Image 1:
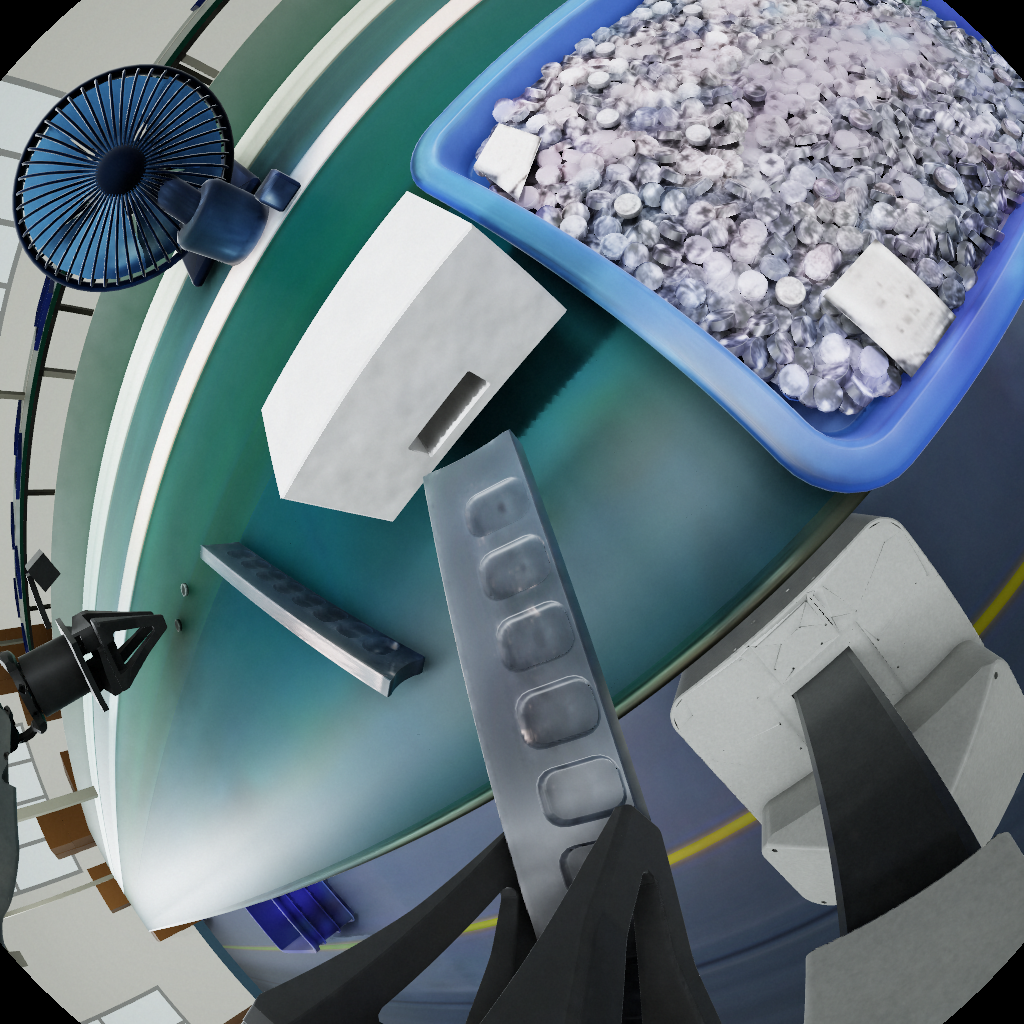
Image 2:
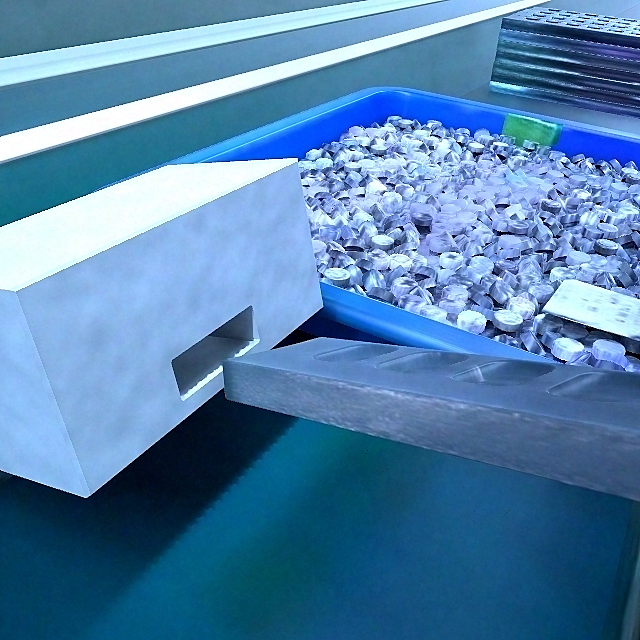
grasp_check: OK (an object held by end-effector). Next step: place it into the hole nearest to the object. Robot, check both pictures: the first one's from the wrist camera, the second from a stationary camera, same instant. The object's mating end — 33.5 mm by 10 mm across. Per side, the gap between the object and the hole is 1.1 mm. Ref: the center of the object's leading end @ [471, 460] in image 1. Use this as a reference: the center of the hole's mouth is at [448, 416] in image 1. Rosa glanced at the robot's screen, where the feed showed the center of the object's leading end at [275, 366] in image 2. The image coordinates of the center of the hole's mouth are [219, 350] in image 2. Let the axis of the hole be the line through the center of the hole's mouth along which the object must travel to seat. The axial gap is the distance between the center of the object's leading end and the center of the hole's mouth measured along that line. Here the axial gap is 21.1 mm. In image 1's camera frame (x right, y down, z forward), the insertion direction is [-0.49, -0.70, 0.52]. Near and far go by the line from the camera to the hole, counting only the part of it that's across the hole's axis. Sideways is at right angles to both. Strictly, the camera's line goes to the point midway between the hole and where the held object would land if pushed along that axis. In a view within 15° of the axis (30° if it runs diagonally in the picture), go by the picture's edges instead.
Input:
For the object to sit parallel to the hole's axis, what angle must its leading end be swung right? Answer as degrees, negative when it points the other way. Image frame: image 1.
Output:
-15
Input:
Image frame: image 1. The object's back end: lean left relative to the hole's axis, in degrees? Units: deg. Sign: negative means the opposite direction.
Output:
15
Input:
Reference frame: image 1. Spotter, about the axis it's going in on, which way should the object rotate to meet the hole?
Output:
Counterclockwise
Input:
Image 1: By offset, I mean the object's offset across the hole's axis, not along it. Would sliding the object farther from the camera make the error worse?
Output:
Yes
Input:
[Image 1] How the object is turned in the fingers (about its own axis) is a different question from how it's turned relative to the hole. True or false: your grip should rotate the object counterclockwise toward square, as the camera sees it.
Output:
True
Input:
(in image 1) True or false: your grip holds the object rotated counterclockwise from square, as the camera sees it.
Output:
False
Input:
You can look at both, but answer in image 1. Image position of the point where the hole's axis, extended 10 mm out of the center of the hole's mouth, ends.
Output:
[460, 432]
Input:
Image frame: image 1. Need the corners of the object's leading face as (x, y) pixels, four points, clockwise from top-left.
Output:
[421, 476], [509, 427], [522, 444], [438, 489]
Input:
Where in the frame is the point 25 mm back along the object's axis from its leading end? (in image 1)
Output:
[488, 522]
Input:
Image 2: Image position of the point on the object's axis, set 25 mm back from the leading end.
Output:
[344, 377]
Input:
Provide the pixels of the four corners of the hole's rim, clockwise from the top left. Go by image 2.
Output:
[170, 361], [251, 304], [260, 341], [182, 402]
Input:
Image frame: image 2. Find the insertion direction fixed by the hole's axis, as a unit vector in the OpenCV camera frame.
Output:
[-0.85, -0.08, 0.52]
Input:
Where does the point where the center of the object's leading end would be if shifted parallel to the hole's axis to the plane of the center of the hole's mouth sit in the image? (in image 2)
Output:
[213, 357]
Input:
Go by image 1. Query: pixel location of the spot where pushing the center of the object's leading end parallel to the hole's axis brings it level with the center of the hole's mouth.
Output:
[445, 422]
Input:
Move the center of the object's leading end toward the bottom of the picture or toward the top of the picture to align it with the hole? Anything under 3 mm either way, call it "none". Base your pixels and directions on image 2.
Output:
none
